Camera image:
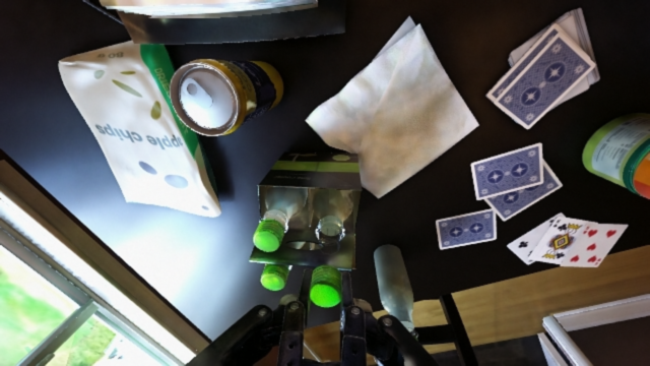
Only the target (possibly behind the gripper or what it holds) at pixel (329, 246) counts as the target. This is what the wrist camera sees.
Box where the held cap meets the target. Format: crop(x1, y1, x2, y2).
crop(280, 220, 390, 330)
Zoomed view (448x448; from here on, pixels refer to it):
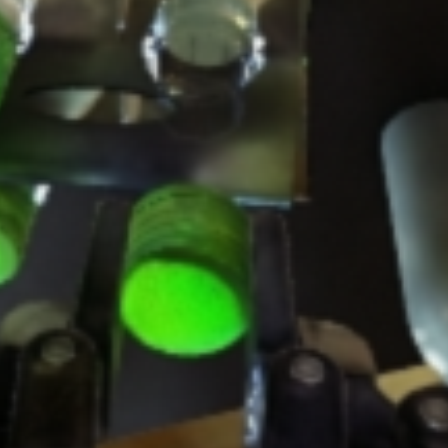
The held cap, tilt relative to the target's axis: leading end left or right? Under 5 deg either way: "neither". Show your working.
Leading end at (189, 235)
10 mm back along its center line: (187, 273)
If it were straight, that would be at (185, 278)
The difference has a component of 1.1 px right
At about 5.37 px/mm, that's 1.1 / 5.37 = 0.2 mm
Its rear end leans asin(0.2 / 10) = 1° that way, so its leading end points left
So: neither
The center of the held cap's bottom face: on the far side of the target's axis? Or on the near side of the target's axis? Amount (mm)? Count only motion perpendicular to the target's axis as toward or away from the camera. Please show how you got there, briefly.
Leading end at (189, 235), target at (198, 109)
Gap along the axis ≈ 29.9 mm
Pushed straight on, it lands at (198, 129)
Its miss has a component of 20.4 px to the far side
Scale that way ≈ 3.43 px/mm
Offset = 20.4 / 3.43 = 5.9 mm
So: far side, 5.9 mm
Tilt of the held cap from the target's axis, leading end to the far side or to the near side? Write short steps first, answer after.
Leading end at (189, 235)
10 mm back along its center line: (187, 273)
If it were straight, that would be at (185, 278)
The difference has a component of 4.8 px to the near side
At about 3.69 px/mm, that's 4.8 / 3.69 = 1.3 mm
Its rear end leans asin(1.3 / 10) = 7° that way, so its leading end points to the far side
So: far side
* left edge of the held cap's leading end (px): (123, 230)
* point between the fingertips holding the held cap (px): (189, 246)
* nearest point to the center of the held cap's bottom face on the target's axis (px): (189, 214)
